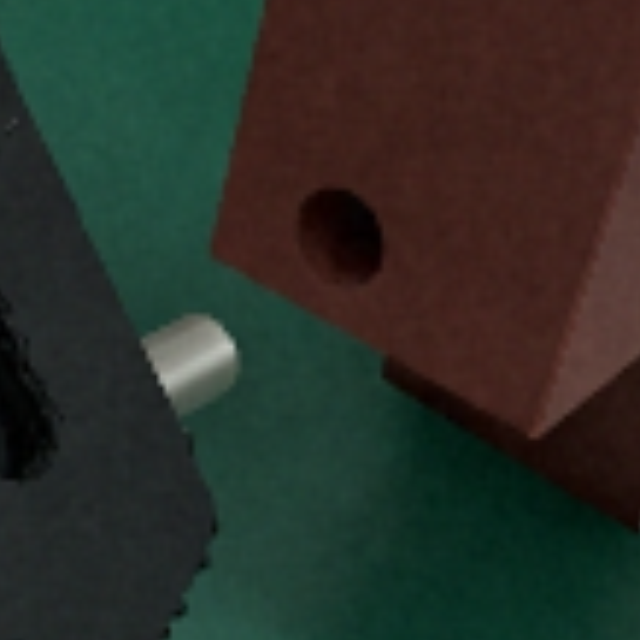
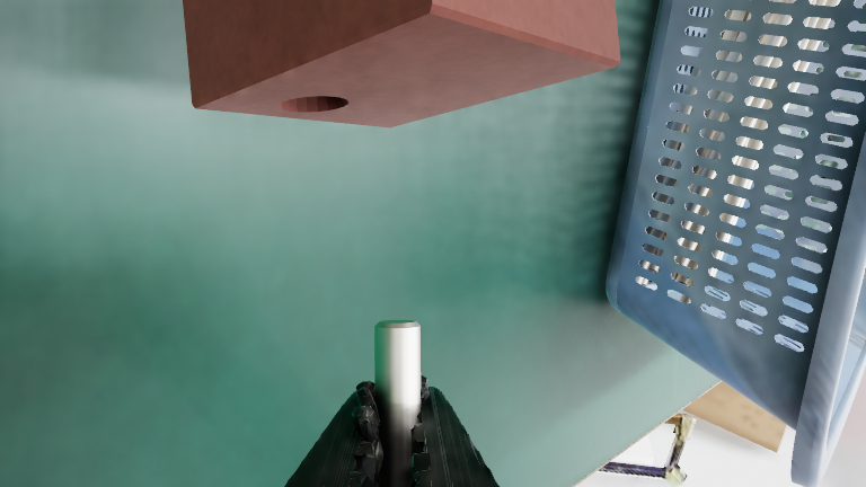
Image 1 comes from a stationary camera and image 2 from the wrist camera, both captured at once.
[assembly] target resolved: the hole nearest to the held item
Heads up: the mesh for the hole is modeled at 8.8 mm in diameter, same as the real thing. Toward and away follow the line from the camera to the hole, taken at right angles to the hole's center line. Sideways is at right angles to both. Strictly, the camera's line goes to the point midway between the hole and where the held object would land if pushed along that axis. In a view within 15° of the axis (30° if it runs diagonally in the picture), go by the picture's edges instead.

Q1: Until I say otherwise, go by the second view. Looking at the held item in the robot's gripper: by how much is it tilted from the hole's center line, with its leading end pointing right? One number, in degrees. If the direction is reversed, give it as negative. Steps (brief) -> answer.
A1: Leading end at (397,321)
20 mm back along its center line: (398,475)
If it were straight, that would be at (411,473)
The difference has a component of 13.2 px left
At about 7.67 px/mm, that's 13.2 / 7.67 = 1.7 mm
Its back end leans asin(1.7 / 20) = 5° that way, so its leading end points right
So: 5

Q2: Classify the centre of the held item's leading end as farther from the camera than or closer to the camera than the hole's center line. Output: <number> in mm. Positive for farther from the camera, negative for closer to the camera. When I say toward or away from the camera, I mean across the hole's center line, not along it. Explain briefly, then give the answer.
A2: The second view: leading end at (397,321), hole at (313,104)
The first view: leading end at (211,351), hole at (339,238)
Let g be the gap along the axis, d the offset away from the second view's camera, and s the offset to the right in the second view
s ≈ 8.1 mm
In the second view it looks 28.4 mm out along the axis: 0.98 g + 0.22 d - 0.01 s = 28.4
In the first view it looks 2.6 mm across the axis (down is positive): 0.99 d + 0.14 s = 2.6
Solving: g = 28.7 mm, d = 1.5 mm
So: 1.5

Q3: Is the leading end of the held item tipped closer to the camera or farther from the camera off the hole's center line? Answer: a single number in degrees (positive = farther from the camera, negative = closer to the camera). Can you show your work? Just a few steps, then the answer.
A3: If it were straight, the held item would be seen about 96° from end-on
It's seen about 95° from end-on
Its back end leans 96 - 95 = 1° closer to the camera, so its leading end points farther from the camera
So: 1
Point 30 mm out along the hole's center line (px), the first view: (113,361)
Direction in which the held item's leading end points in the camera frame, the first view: [0.61, -0.30, 0.73]
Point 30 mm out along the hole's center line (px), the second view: (335,338)
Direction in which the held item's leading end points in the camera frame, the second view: [-0.01, -1.00, 0.02]
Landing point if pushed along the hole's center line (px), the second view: (377,102)
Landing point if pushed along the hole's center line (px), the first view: (421,230)
